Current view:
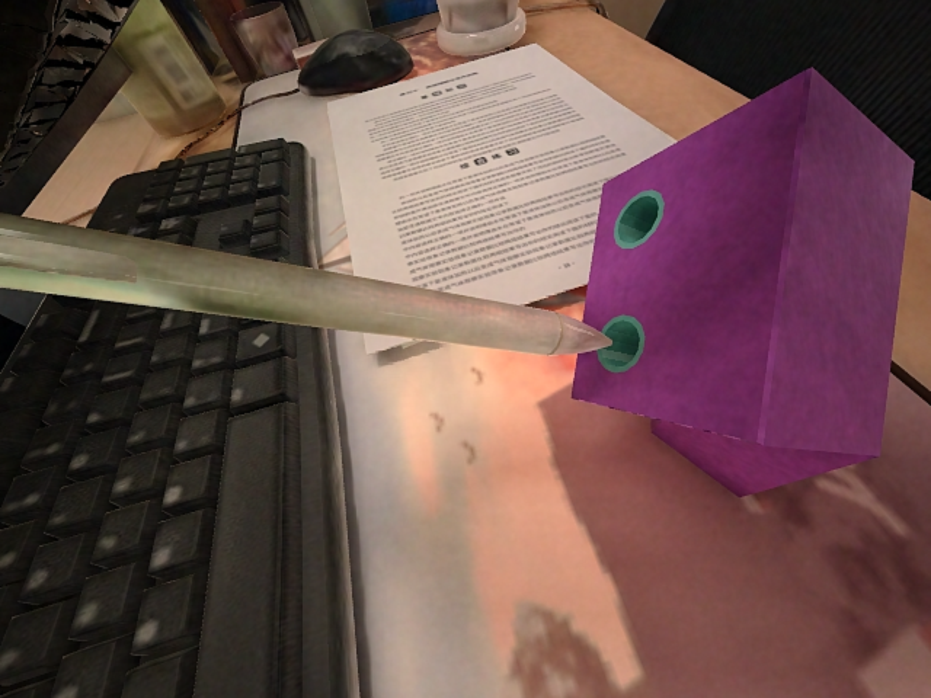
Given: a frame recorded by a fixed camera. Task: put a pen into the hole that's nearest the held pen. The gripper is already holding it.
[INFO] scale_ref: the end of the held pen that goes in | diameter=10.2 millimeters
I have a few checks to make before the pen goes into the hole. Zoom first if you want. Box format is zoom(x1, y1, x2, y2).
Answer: zoom(400, 260, 630, 490)
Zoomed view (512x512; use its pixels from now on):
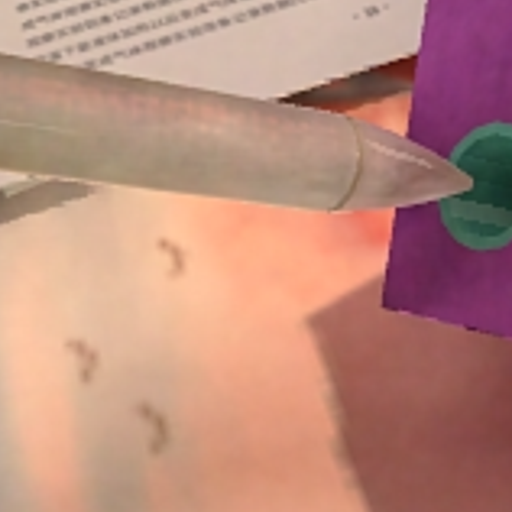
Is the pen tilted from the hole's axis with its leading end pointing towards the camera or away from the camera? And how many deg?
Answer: Towards, 2 degrees
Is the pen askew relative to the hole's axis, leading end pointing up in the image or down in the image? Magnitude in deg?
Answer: Up, 3 degrees
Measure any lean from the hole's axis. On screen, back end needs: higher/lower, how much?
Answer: Higher, 3°
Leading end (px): (468,183)
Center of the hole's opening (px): (487,186)
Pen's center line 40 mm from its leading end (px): (122,131)
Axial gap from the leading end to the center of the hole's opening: 2.6 mm
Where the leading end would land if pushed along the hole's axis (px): (486,187)
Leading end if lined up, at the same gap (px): (469,181)
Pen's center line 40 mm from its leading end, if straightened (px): (132,107)
